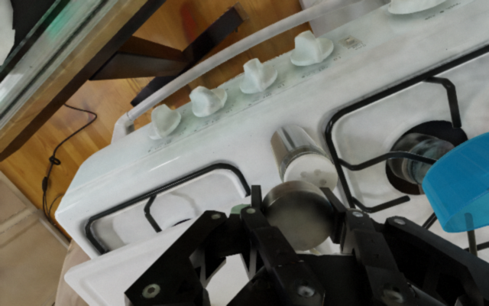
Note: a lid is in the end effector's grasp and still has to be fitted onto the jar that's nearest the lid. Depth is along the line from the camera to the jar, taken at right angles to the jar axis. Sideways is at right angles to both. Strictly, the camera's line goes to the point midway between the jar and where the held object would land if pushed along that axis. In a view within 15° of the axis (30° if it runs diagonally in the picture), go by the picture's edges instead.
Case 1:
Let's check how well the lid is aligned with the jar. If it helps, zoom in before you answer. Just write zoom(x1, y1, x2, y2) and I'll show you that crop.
zoom(190, 90, 360, 260)
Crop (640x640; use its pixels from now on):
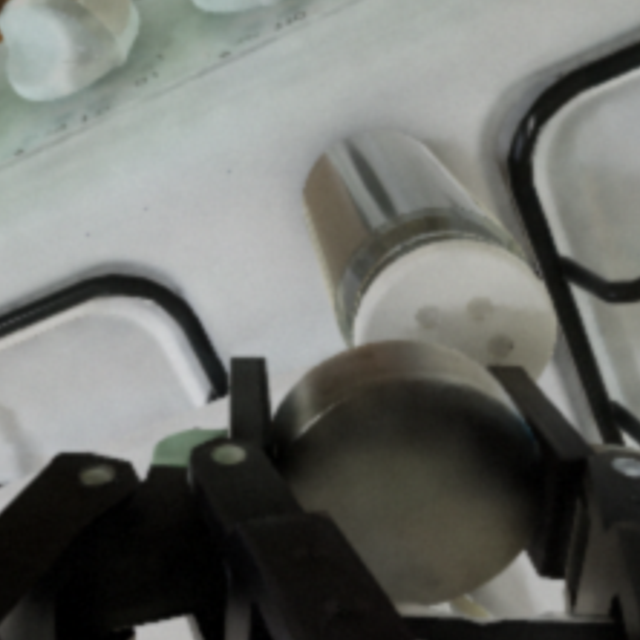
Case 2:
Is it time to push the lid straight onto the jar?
No. Move the lid 19.2 mm right. Then guide it straight on.
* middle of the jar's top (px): (457, 342)
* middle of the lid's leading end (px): (390, 451)
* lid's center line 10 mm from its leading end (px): (402, 486)
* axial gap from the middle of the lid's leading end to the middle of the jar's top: 25.1 mm
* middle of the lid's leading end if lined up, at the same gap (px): (497, 411)
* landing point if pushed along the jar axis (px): (366, 378)
